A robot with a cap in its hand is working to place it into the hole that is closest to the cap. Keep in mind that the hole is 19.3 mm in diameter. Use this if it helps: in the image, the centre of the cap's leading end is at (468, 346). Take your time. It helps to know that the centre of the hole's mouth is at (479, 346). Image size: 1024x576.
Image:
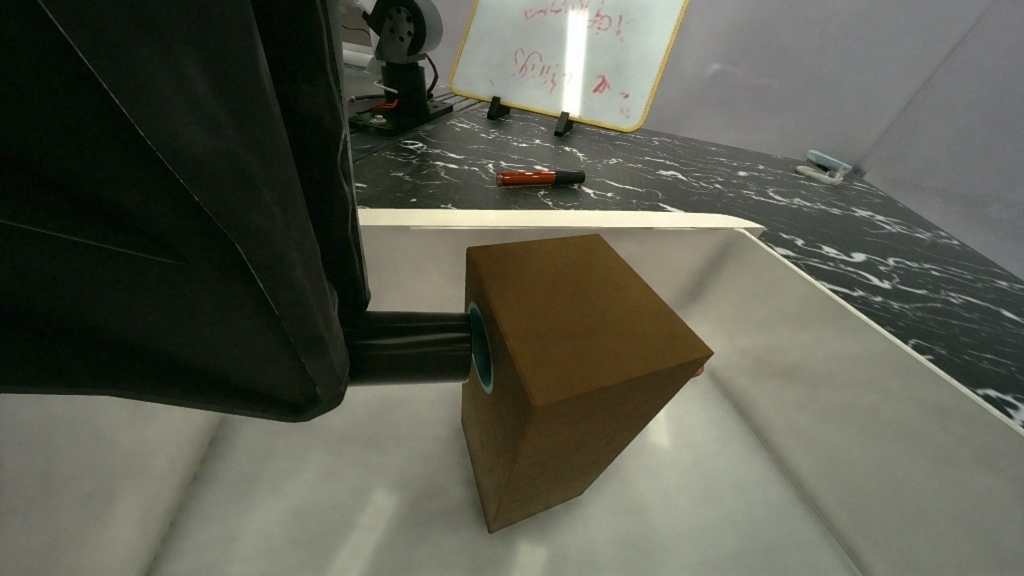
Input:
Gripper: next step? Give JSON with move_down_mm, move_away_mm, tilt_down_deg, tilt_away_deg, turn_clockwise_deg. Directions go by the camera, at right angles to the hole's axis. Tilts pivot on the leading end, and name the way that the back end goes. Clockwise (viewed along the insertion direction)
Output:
{"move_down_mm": 0.5, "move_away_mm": 3.3, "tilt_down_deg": 11, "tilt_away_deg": -2, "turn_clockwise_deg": 0}
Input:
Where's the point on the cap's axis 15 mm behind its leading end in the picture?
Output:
(398, 347)
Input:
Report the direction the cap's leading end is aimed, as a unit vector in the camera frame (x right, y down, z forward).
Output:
[0.96, 0.04, 0.27]
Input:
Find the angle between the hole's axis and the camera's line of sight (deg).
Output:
78
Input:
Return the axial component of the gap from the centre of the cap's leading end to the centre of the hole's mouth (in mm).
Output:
3.2
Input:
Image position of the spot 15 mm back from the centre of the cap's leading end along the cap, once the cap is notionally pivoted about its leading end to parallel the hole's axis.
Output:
(398, 361)
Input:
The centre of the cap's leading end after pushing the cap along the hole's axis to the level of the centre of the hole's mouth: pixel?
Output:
(481, 344)
